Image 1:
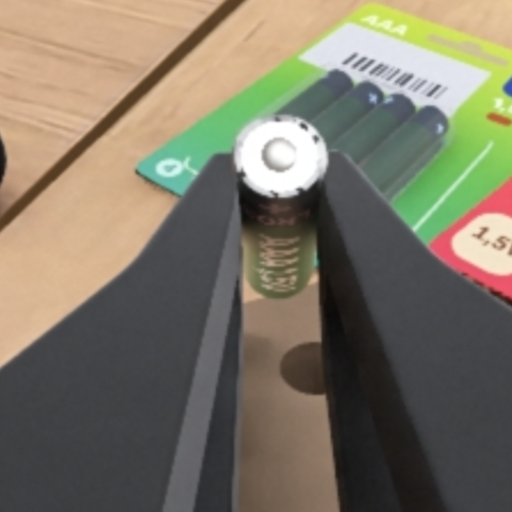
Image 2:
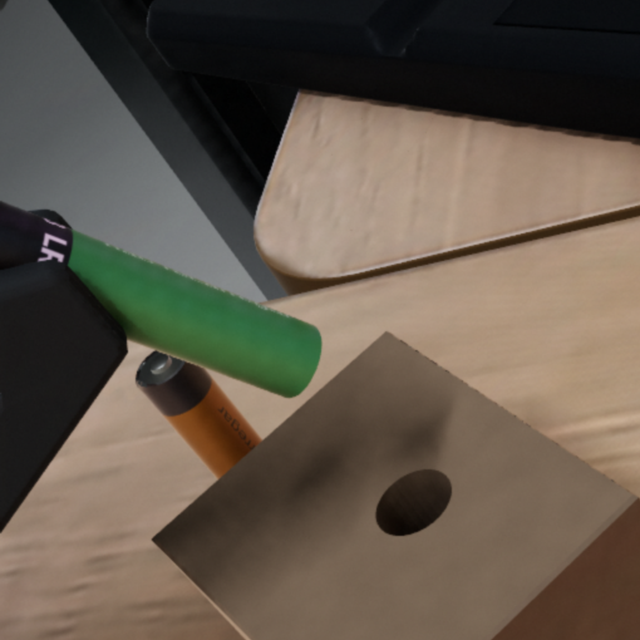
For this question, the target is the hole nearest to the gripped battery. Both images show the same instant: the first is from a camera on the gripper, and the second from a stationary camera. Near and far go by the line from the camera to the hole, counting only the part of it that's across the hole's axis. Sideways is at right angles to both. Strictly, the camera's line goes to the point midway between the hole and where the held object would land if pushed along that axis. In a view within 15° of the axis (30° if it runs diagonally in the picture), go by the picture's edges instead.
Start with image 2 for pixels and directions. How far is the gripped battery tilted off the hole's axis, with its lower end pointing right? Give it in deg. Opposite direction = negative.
30

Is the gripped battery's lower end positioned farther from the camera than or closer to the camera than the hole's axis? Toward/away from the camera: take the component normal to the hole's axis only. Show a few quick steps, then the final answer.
Image 2: lower end at (303, 363), hole at (413, 502)
Image 1: lower end at (278, 266), hole at (315, 367)
Let g be the gap along the axis, d the offset away from image 2's camera, and s the offset to the right in image 2
s ≈ -0.8 mm
In image 2 it looks 23.4 mm out along the axis: 0.75 g + 0.66 d = 23.4
In image 1 it looks -6.1 mm across the axis (right is positive): -0.96 d - 0.27 s = -6.1
Solving: g = 25.4 mm, d = 6.6 mm
=> Farther

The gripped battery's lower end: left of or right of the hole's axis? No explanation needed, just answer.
Left
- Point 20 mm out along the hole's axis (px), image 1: (319, 282)
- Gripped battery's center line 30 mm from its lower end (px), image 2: (87, 280)
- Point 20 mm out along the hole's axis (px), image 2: (345, 409)
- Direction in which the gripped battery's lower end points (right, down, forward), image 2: [0.76, 0.28, 0.59]
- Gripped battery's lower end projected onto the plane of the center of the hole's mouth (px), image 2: (391, 481)
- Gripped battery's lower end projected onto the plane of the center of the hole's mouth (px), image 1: (277, 377)
